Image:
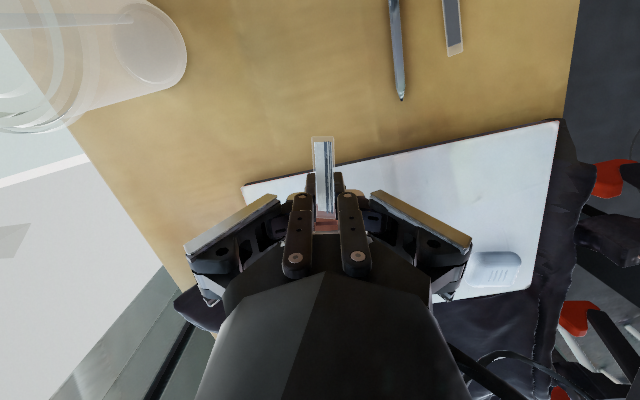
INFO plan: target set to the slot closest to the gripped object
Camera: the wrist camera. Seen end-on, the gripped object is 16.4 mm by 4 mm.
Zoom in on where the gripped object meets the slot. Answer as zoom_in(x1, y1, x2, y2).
zoom_in(270, 130, 380, 240)
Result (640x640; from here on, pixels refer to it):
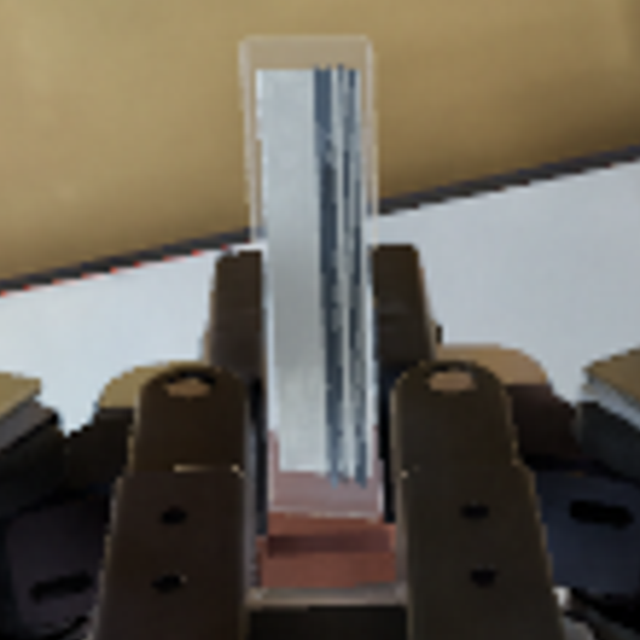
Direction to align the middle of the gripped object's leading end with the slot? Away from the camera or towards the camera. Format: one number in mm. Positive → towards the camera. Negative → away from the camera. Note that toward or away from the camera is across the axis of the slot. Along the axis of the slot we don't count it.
+2.1
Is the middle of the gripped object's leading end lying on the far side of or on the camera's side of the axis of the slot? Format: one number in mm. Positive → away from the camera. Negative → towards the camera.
+2.1
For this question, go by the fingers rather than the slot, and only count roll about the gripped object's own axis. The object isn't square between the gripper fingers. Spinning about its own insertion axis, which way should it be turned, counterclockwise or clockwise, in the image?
counterclockwise
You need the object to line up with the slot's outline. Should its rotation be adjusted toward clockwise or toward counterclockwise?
It should be adjusted toward counterclockwise.
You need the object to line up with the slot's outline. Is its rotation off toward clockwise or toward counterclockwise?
It's off toward clockwise.
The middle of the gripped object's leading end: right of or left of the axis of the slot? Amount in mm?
Left, 0.2 mm
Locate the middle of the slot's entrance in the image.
(329, 543)
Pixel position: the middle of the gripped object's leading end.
(326, 510)
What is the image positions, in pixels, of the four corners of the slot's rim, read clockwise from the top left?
(265, 534), (391, 530), (394, 552), (264, 556)
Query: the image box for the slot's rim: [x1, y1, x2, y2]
[264, 530, 394, 556]
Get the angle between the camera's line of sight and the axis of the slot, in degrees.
59°
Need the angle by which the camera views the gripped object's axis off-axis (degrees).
60°
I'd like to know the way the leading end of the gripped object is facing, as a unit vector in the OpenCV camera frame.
[0.05, 0.90, 0.43]
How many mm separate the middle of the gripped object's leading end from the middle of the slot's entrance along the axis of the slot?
4.2 mm
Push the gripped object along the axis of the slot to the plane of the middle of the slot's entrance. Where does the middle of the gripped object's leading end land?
(327, 535)
